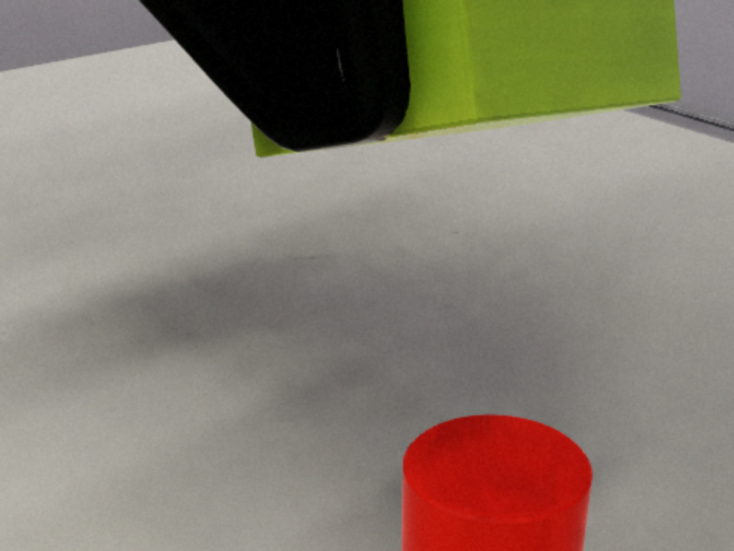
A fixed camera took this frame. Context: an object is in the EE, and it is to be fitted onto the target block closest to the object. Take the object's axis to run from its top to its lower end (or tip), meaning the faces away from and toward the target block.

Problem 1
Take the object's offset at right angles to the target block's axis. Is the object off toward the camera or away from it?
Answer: away

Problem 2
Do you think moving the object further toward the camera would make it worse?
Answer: No

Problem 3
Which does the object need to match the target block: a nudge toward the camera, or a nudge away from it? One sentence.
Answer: It needs a nudge toward the camera.

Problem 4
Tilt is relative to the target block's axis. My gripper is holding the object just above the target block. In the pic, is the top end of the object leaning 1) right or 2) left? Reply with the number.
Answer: 2

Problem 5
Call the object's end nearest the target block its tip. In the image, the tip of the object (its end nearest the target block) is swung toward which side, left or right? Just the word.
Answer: right

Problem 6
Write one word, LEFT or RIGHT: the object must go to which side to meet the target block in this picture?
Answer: RIGHT

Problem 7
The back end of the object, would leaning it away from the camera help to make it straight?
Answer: No

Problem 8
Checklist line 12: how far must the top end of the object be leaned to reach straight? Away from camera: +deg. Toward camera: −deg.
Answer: -18°
